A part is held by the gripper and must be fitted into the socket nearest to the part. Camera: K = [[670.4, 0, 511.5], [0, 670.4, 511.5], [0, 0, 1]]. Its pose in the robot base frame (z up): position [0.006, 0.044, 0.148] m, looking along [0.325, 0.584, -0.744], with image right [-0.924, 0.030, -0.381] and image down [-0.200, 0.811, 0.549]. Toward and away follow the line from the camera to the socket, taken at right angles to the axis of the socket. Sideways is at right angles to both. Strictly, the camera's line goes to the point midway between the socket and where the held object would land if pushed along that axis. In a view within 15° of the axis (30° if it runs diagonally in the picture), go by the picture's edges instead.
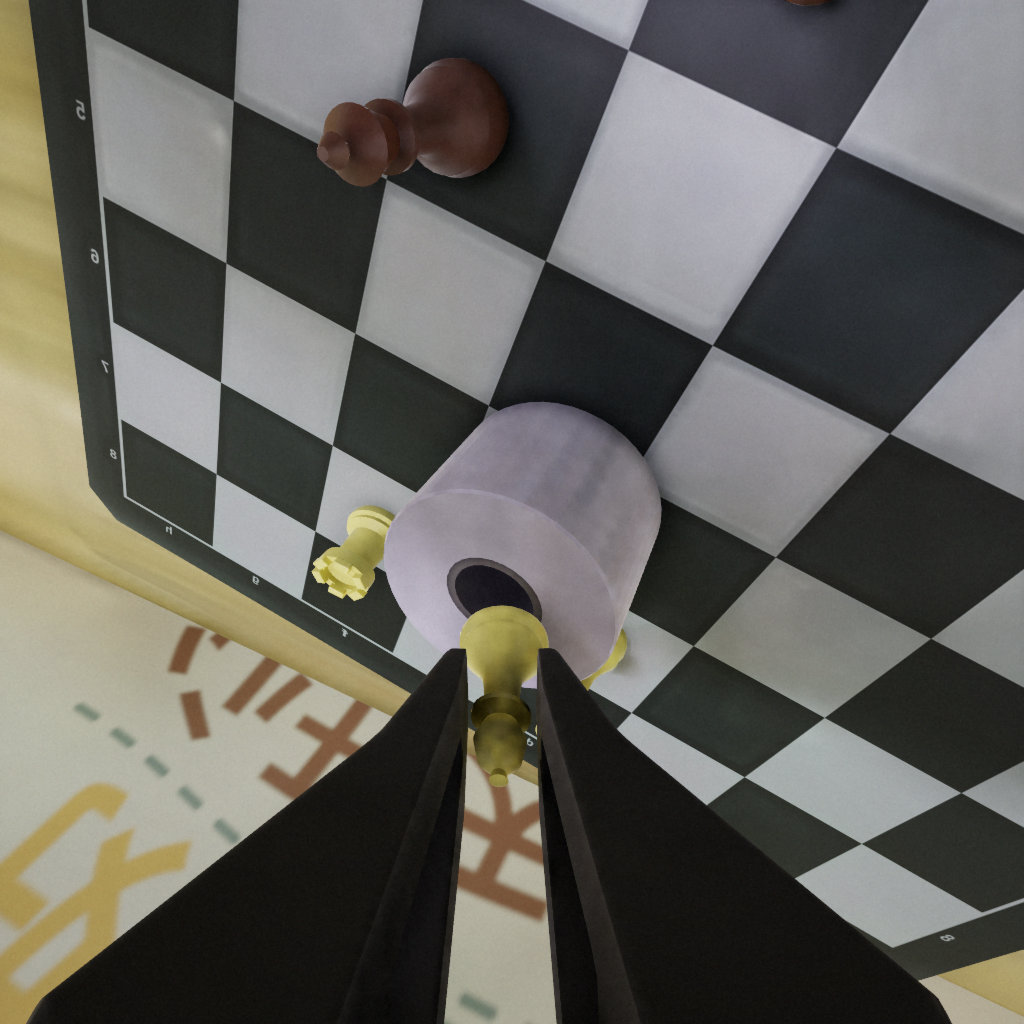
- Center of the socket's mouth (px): (493, 599)
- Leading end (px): (504, 638)
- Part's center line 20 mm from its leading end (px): (503, 719)
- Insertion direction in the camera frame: [0.38, -0.55, 0.74]
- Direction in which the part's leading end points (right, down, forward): [-0.01, -0.50, 0.87]
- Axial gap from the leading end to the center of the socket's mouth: 9 mm
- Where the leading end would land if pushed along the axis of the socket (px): (522, 606)
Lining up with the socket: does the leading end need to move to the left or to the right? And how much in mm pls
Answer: 6 mm left
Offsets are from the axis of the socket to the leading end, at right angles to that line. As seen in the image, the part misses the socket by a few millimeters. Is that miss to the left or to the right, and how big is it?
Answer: To the right, 6 mm
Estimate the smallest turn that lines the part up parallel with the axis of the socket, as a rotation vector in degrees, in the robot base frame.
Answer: [-6, 23, 0]
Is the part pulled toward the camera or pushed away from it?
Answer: pulled
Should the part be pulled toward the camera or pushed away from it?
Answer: pushed
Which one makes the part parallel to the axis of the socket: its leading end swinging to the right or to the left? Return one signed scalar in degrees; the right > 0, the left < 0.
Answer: 18
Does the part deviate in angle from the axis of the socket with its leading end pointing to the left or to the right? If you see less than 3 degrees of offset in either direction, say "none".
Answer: Left
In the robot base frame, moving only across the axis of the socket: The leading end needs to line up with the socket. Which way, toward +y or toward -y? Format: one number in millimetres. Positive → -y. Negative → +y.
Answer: 0
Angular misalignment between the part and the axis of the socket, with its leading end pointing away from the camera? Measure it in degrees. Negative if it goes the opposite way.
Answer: 15
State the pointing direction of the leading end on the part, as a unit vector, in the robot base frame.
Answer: [0.39, 0.10, -0.92]
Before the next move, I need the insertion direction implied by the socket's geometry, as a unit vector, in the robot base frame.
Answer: [0.00, 0.00, -1.00]
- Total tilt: 24 degrees
